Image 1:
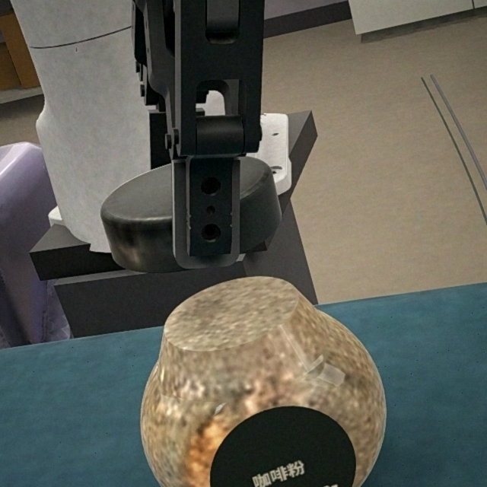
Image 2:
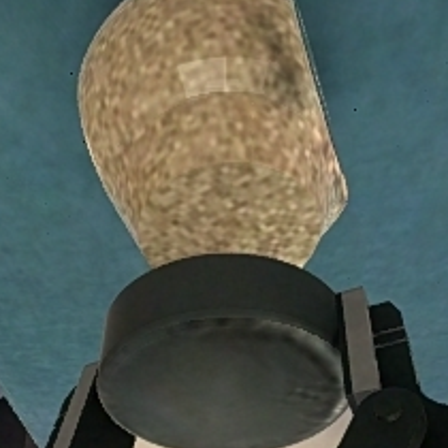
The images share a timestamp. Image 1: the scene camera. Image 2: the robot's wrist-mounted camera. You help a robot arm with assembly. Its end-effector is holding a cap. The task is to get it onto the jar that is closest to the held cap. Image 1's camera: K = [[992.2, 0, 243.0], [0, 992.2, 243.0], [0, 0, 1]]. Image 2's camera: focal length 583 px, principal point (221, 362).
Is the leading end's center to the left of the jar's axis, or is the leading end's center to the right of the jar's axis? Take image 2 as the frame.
left
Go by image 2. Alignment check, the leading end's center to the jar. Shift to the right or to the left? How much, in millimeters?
right, 2.8 mm
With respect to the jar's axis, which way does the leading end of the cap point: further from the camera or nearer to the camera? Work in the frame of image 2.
further
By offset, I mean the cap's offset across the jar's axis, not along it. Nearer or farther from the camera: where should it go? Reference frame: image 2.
nearer
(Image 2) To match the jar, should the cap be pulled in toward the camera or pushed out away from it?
Pulled in
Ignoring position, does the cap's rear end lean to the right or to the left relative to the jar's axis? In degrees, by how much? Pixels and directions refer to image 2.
left, 2°
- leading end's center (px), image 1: (196, 233)
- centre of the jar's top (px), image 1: (230, 311)
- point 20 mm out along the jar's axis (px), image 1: (217, 266)
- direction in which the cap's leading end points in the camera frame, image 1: [0.21, 0.90, 0.39]
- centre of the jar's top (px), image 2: (229, 238)
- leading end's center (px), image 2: (226, 340)
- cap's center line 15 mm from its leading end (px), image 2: (227, 386)
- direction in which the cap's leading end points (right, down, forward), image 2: [-0.01, -0.81, 0.58]
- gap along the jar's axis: 34.0 mm
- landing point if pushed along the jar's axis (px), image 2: (220, 249)
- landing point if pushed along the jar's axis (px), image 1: (221, 309)
